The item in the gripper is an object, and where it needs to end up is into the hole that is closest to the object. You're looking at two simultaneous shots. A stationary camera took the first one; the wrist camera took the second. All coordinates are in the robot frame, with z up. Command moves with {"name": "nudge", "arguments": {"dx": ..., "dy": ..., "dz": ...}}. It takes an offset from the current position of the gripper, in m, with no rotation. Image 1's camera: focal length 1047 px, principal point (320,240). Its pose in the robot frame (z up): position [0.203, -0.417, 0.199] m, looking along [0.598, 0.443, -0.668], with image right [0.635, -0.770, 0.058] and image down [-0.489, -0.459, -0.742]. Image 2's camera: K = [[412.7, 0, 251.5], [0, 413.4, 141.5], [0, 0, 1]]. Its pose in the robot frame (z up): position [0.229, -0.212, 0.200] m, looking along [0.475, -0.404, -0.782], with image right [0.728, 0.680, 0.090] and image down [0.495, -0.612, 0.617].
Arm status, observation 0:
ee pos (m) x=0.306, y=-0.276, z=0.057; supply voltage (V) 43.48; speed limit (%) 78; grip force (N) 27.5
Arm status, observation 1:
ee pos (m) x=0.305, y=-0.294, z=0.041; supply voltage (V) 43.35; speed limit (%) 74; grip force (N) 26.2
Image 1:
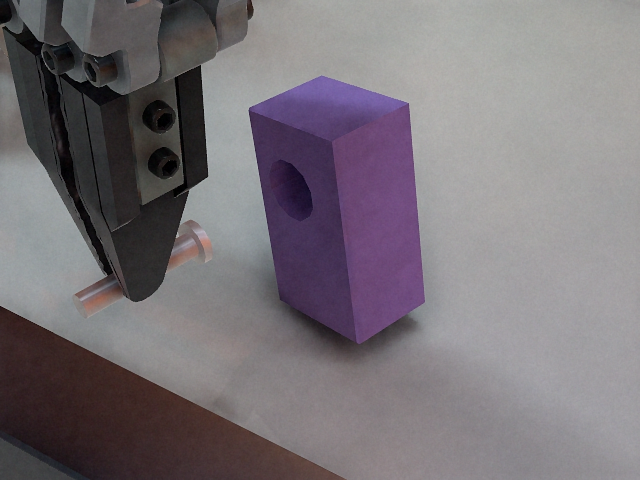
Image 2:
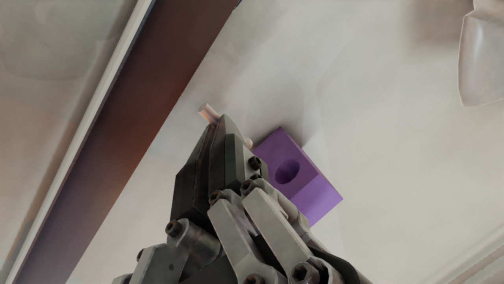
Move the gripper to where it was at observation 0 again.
{"name": "nudge", "arguments": {"dx": 0.001, "dy": 0.018, "dz": 0.016}}
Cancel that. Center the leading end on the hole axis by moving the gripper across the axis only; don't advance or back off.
{"name": "nudge", "arguments": {"dx": 0.001, "dy": 0.005, "dz": -0.004}}
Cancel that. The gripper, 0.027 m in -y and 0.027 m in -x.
{"name": "nudge", "arguments": {"dx": -0.027, "dy": -0.027, "dz": 0.000}}
